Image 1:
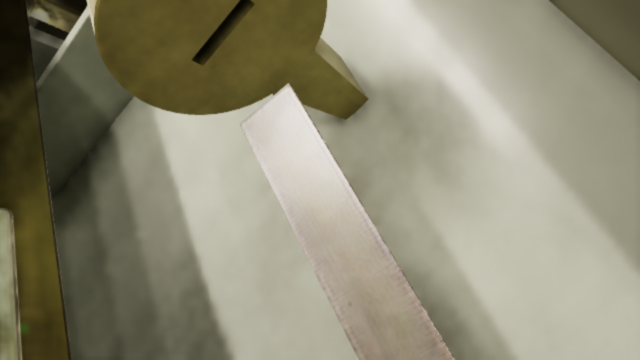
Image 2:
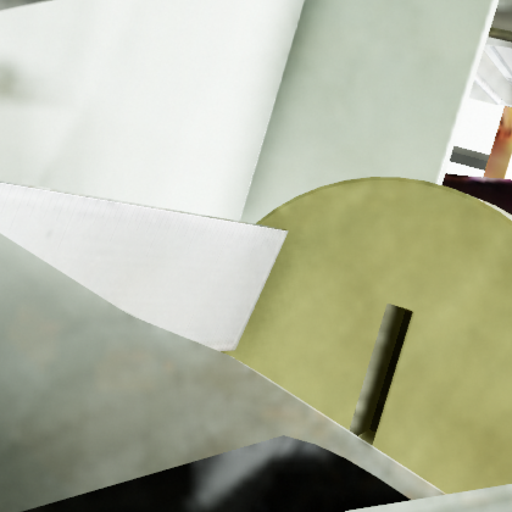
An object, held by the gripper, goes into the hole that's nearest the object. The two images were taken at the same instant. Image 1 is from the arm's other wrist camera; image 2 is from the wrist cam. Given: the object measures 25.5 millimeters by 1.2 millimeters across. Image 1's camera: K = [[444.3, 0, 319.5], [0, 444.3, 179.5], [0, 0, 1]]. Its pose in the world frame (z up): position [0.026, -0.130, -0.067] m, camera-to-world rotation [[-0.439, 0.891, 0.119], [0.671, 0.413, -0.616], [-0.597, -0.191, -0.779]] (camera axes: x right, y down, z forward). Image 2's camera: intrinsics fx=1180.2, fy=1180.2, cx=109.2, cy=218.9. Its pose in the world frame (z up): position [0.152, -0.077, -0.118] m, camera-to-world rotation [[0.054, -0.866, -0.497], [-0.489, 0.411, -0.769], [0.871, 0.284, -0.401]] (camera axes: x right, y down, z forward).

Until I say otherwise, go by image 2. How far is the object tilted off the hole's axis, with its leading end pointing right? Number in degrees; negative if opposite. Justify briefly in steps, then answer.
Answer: Leading end at (259, 290)
50 mm back along its center line: (134, 283)
If it were straight, that would be at (163, 297)
The difference has a component of 30.1 px left
At about 5.99 px/mm, that's 30.1 / 5.99 = 5.0 mm
Its rear end leans asin(5.0 / 50) = 6° that way, so its leading end points right
=> 6
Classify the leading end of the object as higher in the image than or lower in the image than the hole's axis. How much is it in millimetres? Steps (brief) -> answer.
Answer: Leading end at (259, 290), hole at (378, 378)
Gap along the axis ≈ 13.9 mm
Pushed straight in, it lands at (279, 288)
Its miss has a component of 87.9 px up in the image
Scale that way ≈ 5.03 px/mm
Offset = 87.9 / 5.03 = 17.5 mm
=> 17.5 mm higher
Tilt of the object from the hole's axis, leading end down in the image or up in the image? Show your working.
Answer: Leading end at (259, 290)
50 mm back along its center line: (134, 283)
If it were straight, that would be at (163, 297)
The difference has a component of 12.8 px up in the image
At about 6.47 px/mm, that's 12.8 / 6.47 = 2.0 mm
Its rear end leans asin(2.0 / 50) = 2° that way, so its leading end points down in the image
=> Down
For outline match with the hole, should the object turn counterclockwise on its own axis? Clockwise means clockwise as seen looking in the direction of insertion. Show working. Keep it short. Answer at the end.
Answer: Across its leading end, its midline runs from (232, 349) to (286, 229)
Matched to the hole, that would run from (240, 353) to (278, 226)
So it's rolled about 8° clockwise
=> Yes
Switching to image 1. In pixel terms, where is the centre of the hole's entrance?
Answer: (222, 32)
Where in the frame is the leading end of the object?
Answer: (264, 104)
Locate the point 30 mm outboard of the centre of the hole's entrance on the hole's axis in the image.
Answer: (250, 91)
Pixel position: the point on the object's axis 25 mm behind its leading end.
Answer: (292, 155)
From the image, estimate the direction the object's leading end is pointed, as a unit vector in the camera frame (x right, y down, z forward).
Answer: [-0.45, -0.80, 0.40]
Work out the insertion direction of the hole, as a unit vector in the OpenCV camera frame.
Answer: [-0.39, -0.78, 0.49]
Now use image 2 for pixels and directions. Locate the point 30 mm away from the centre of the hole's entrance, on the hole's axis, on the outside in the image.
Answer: (343, 394)
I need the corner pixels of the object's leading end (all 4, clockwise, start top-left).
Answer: (283, 228), (288, 230), (235, 350), (230, 348)
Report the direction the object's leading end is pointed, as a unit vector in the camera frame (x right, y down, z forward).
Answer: [0.50, 0.07, 0.86]
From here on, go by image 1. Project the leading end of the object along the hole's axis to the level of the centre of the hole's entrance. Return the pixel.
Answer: (252, 79)
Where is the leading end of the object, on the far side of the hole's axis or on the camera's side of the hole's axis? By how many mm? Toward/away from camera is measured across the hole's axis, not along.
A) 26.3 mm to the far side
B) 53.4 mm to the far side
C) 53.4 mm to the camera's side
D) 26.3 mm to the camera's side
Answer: A
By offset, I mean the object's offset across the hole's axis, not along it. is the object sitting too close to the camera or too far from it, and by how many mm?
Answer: too far from the camera, 26.3 mm
